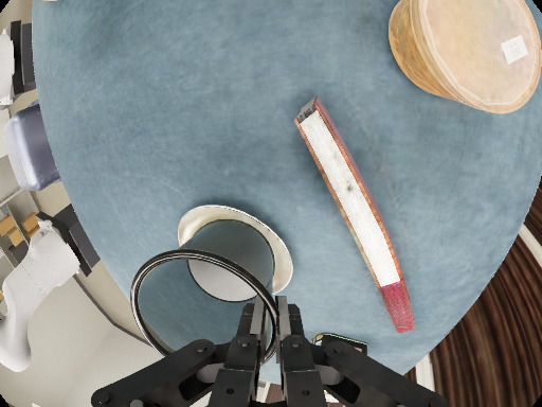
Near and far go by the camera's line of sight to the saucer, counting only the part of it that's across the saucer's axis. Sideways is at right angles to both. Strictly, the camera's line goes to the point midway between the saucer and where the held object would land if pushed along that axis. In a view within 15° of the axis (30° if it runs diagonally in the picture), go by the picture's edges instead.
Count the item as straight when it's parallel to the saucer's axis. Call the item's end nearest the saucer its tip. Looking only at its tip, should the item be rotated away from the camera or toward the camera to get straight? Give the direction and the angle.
Toward the camera, 27°
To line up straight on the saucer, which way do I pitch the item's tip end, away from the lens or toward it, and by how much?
Toward the lens, 27°
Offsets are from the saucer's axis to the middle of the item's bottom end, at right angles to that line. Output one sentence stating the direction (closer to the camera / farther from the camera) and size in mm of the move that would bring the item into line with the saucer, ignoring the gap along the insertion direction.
Move it 31.1 mm farther from the camera.
